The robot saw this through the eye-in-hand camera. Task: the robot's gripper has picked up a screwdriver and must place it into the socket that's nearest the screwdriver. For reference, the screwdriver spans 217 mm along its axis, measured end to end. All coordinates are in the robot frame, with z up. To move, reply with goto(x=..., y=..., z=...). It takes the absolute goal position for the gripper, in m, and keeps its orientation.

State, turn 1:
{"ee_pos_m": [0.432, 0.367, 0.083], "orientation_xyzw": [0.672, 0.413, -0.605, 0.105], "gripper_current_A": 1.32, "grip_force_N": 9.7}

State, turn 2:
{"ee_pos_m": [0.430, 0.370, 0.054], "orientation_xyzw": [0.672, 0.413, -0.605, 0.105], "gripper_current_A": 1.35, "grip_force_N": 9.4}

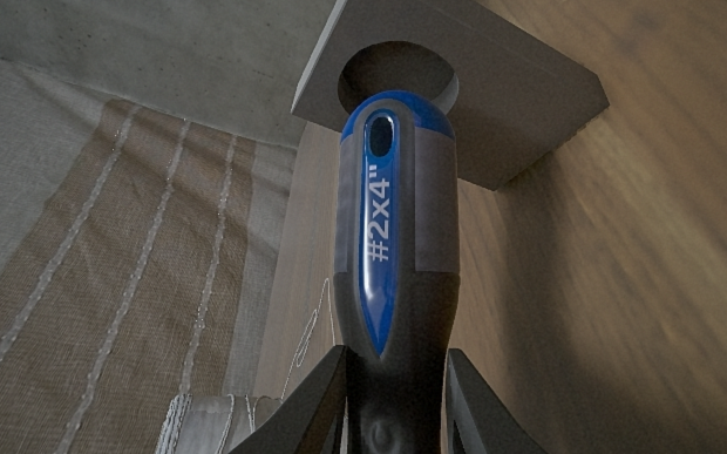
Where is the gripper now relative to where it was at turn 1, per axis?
[-0.002, 0.003, -0.029]
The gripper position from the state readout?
[0.430, 0.370, 0.054]
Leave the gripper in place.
goto(x=0.430, y=0.370, z=0.054)
